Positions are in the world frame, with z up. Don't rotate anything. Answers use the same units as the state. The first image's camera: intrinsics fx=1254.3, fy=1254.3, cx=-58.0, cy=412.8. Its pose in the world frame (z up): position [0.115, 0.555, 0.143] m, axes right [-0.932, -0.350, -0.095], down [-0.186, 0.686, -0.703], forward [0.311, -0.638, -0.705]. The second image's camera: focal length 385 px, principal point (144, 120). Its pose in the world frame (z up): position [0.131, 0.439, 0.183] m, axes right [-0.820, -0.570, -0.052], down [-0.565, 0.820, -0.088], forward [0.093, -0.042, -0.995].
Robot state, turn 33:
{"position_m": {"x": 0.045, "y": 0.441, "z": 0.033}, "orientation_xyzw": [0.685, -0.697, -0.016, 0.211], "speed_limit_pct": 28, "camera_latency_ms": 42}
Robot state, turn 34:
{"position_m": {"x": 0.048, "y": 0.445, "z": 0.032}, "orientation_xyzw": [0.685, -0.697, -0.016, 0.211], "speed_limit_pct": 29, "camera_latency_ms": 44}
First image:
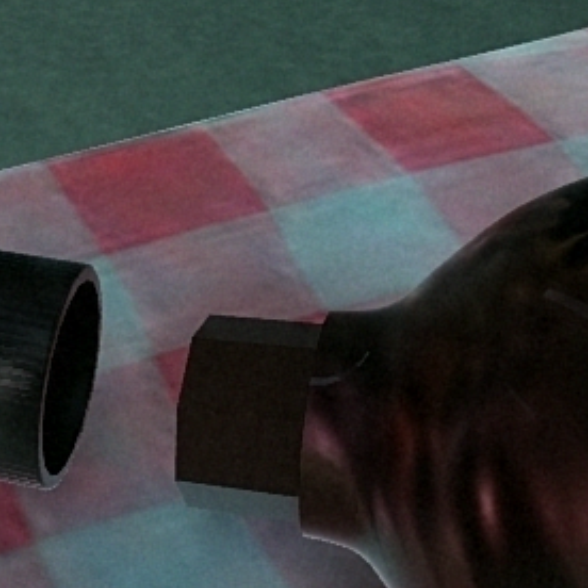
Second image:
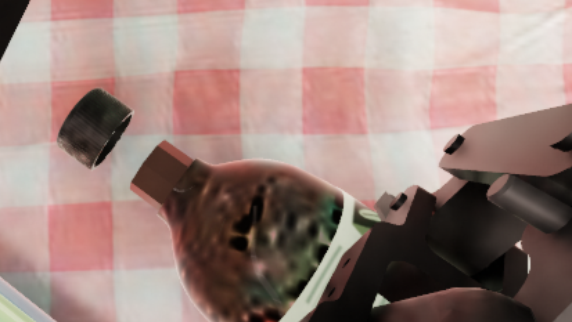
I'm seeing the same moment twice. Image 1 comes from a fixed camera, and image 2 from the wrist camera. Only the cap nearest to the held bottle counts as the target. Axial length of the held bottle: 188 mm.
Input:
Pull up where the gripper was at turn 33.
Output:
{"x": 0.045, "y": 0.441, "z": 0.033}
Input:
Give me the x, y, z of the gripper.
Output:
{"x": 0.048, "y": 0.445, "z": 0.032}
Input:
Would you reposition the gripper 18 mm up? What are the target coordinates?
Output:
{"x": 0.048, "y": 0.445, "z": 0.050}
